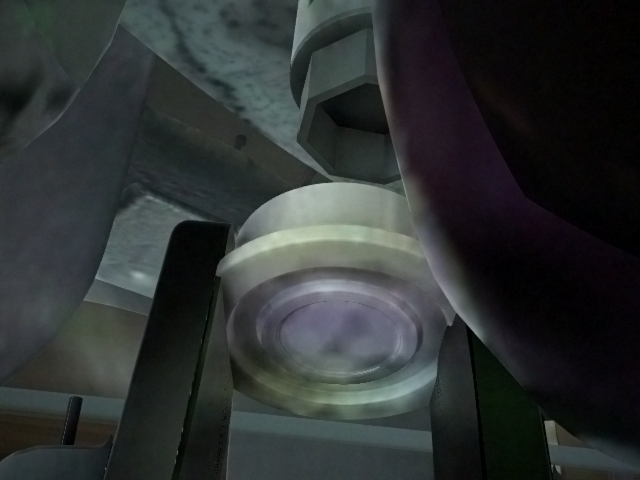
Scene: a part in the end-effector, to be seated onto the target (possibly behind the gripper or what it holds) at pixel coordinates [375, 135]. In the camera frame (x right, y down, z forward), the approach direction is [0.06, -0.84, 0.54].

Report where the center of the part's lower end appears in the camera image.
(341, 263)
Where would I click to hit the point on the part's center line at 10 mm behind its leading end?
(339, 324)
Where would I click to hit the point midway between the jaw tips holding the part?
(342, 273)
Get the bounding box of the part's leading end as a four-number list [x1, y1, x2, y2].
[234, 179, 451, 330]
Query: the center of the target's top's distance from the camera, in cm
9.7 cm
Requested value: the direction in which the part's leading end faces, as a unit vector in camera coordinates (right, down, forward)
[0.05, -0.70, 0.71]
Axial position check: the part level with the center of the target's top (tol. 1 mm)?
no
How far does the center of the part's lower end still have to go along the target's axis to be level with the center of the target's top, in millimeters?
21.0 mm
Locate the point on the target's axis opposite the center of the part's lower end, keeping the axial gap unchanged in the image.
(373, 258)
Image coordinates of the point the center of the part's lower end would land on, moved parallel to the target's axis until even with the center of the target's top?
(348, 142)
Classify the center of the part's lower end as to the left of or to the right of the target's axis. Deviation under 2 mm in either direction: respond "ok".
left
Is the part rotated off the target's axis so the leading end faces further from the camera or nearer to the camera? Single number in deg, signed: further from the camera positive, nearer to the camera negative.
13.0
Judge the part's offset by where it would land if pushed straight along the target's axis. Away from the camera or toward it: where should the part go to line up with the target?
Toward it
